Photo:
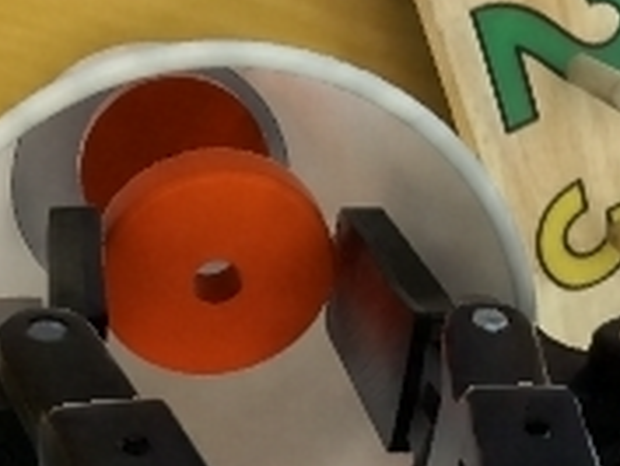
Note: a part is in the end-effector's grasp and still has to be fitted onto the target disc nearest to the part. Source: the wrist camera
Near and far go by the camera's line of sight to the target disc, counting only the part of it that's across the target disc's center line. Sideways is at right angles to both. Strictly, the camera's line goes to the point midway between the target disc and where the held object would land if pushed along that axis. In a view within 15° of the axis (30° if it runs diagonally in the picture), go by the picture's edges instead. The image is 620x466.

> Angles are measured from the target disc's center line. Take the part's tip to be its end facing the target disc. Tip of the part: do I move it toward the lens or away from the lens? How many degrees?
Away from the lens, 11°

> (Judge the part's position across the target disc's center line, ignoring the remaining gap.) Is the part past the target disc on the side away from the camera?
Yes

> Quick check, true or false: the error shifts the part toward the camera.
False

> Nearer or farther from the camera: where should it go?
nearer
